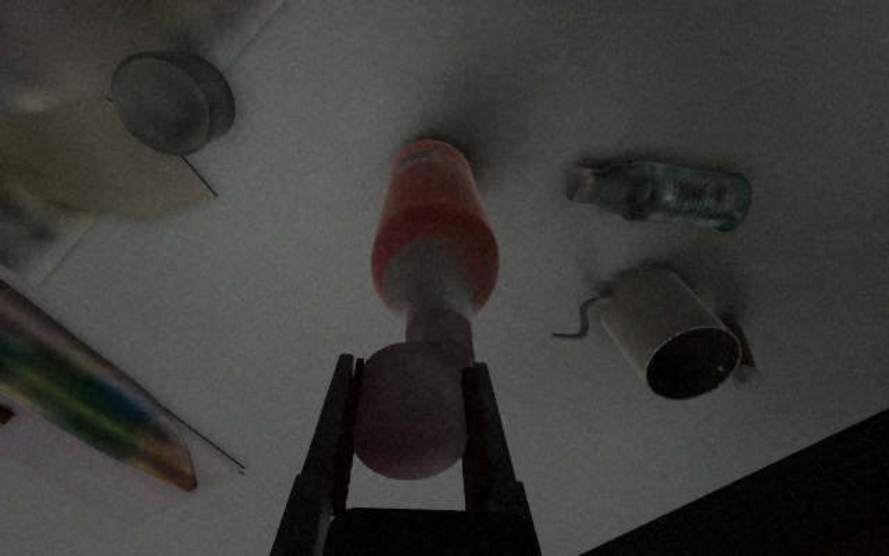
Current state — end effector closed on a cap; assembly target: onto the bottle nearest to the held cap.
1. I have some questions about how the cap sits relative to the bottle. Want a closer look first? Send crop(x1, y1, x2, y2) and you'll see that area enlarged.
crop(320, 270, 570, 520)
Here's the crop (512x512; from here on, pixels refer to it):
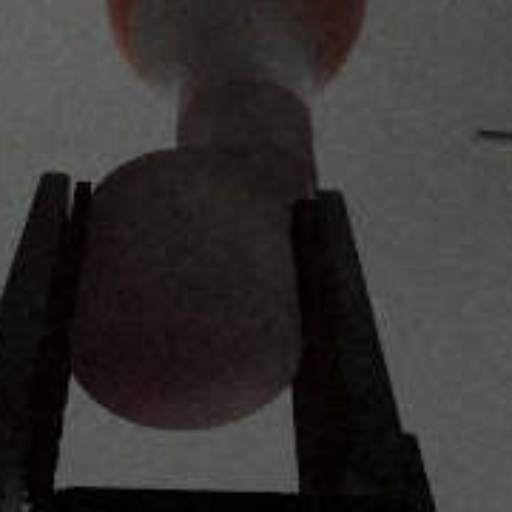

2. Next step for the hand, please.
Shift the cap 0.96 cm right and 0.60 cm away from the camera. Then guide it straight on.
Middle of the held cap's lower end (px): [188, 233]
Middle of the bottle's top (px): [249, 200]
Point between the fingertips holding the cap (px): [189, 222]
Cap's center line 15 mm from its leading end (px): [187, 312]
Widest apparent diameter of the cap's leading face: 215 px
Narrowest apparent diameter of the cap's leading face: 162 px
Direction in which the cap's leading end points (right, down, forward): [-0.05, -0.48, 0.87]
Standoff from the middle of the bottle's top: 1.37 cm
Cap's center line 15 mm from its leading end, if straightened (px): [187, 313]
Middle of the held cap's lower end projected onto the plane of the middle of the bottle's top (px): [189, 173]
